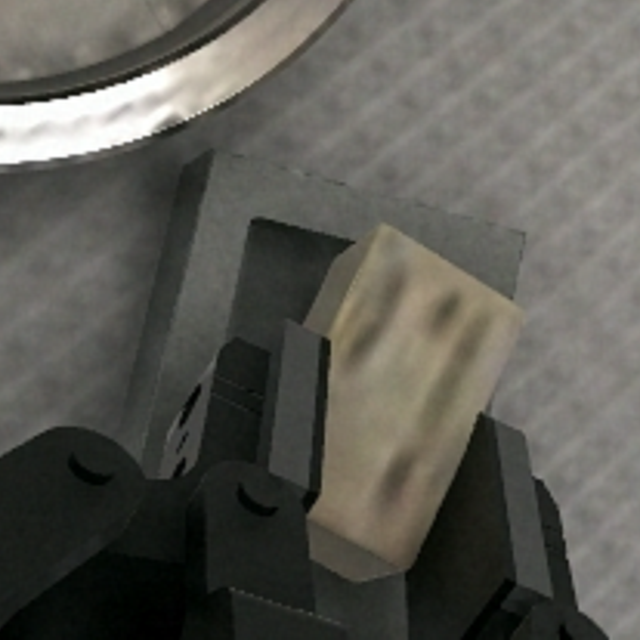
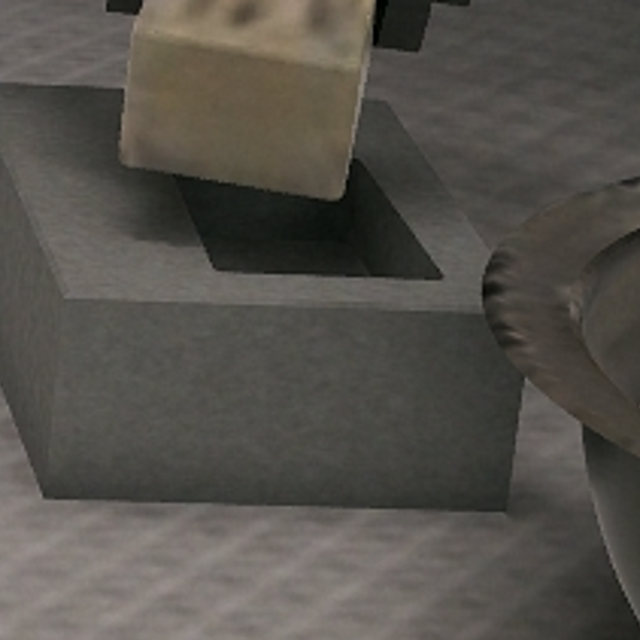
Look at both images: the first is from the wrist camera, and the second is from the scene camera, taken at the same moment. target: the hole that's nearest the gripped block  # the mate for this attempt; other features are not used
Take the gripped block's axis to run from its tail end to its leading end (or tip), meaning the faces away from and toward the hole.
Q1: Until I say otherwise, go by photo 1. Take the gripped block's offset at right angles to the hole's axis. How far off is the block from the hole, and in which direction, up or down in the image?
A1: 6 mm down
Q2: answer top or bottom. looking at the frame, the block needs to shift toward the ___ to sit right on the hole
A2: top
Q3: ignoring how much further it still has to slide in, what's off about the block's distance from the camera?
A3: it's too far
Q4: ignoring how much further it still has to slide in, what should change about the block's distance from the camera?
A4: make it closer
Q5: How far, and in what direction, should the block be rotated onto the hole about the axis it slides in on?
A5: 17 degrees counterclockwise
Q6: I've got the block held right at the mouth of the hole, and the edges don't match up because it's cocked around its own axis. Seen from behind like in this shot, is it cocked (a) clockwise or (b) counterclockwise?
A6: a
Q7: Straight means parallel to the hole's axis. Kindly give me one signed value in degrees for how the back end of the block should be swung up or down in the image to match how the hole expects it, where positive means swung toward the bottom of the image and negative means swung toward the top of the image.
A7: +13°
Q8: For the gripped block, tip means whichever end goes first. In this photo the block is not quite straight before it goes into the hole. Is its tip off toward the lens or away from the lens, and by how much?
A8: Toward the lens, 4°
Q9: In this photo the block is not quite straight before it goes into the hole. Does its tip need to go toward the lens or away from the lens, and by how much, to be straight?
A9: Away from the lens, 4°
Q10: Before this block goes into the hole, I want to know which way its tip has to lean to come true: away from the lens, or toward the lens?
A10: Away from the lens
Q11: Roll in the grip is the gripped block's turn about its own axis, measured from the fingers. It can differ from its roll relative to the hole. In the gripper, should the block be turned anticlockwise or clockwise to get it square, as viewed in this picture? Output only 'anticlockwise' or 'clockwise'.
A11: anticlockwise
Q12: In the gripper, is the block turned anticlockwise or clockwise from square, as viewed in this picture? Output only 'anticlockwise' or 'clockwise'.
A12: clockwise
